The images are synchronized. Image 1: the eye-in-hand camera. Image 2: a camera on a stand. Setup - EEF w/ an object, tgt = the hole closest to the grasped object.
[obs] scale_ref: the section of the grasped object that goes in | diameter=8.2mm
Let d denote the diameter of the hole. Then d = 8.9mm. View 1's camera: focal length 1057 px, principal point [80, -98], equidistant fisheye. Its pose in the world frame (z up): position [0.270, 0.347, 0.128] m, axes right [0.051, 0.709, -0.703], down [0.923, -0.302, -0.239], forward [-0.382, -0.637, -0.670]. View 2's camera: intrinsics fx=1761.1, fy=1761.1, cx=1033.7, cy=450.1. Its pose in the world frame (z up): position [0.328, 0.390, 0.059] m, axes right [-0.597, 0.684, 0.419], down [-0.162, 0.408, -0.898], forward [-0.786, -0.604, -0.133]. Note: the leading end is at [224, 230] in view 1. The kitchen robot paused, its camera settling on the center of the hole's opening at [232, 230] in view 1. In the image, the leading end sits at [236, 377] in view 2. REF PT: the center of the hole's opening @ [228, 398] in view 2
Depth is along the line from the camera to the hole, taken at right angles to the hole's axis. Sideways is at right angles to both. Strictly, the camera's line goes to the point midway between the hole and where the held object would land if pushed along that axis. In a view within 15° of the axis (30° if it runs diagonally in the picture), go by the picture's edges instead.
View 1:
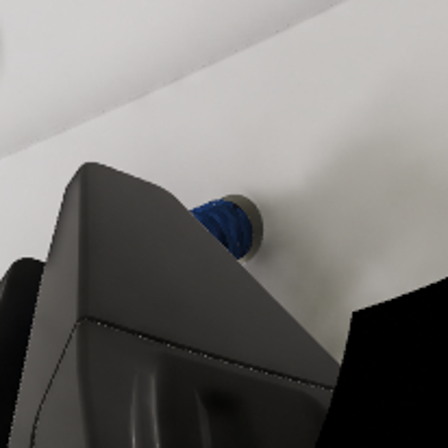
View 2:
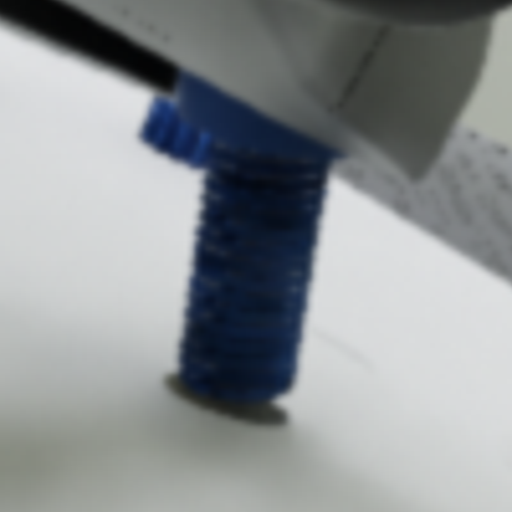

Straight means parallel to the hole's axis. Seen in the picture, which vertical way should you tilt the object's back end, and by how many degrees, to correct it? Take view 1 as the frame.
Up, 14°

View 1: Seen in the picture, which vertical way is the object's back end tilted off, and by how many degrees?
Down, 14°

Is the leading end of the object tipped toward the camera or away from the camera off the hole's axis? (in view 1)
away

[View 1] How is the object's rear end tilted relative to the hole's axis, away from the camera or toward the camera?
toward
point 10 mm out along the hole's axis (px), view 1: [182, 229]
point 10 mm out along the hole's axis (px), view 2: [277, 276]
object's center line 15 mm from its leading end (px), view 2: [264, 191]
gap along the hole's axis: 1.7 mm
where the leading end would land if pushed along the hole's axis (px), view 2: [228, 397]
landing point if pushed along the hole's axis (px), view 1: [232, 230]
